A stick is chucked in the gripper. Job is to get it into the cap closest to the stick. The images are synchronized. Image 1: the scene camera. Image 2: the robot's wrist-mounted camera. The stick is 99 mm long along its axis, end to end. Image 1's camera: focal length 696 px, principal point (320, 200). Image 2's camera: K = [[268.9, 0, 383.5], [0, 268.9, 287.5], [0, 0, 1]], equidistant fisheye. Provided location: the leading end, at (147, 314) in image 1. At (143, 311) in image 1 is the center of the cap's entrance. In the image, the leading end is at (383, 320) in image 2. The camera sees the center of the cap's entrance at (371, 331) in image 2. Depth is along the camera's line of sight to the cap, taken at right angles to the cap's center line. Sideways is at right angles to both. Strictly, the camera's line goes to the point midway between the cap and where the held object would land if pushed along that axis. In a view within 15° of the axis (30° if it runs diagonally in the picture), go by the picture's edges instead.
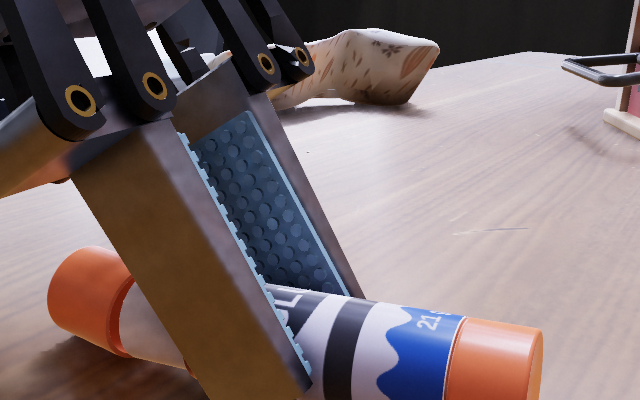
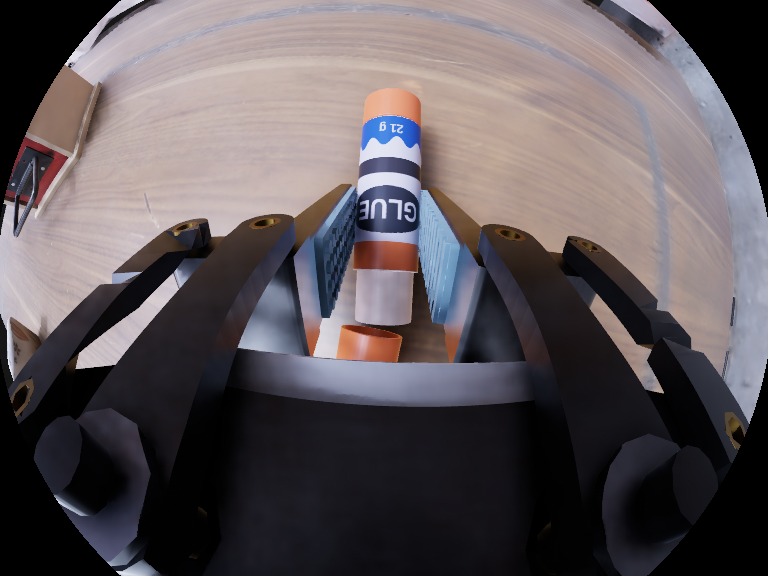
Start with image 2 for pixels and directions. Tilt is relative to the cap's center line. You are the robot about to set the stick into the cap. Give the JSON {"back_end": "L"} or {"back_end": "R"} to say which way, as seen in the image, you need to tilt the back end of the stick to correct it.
{"back_end": "R"}

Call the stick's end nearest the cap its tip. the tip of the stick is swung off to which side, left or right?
right

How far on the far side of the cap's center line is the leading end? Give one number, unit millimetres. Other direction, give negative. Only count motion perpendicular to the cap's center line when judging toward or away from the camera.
-3

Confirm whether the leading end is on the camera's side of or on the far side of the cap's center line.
camera's side

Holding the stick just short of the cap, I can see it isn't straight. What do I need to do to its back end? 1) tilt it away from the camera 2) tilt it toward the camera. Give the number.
1

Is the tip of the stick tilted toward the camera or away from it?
away

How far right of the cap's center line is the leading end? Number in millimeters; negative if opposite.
+4

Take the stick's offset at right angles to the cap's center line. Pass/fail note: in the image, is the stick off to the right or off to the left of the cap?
Off to the right
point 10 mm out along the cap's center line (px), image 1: (169, 322)
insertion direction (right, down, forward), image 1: [-0.84, -0.21, 0.50]
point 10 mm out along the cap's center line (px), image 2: (376, 308)
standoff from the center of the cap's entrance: 6 mm
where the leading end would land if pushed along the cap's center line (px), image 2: (380, 333)
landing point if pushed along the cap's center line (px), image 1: (132, 308)
